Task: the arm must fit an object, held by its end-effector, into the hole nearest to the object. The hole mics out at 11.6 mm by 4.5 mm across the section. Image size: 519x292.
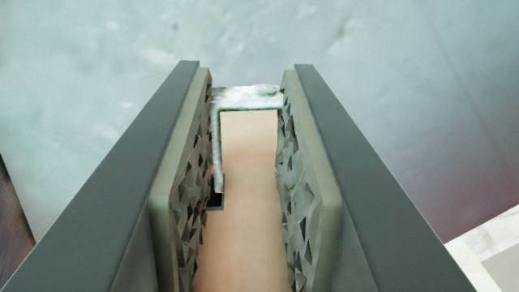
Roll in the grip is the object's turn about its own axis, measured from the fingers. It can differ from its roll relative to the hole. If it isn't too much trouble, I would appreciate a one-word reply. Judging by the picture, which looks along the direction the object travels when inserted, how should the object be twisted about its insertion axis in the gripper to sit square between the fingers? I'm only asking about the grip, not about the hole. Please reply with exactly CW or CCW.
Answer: CW
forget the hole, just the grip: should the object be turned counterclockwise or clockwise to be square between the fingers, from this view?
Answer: clockwise
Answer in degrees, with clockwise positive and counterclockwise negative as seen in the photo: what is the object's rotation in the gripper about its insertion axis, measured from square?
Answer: -5°
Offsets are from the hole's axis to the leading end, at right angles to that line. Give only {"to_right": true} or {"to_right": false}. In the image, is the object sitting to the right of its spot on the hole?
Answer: {"to_right": true}
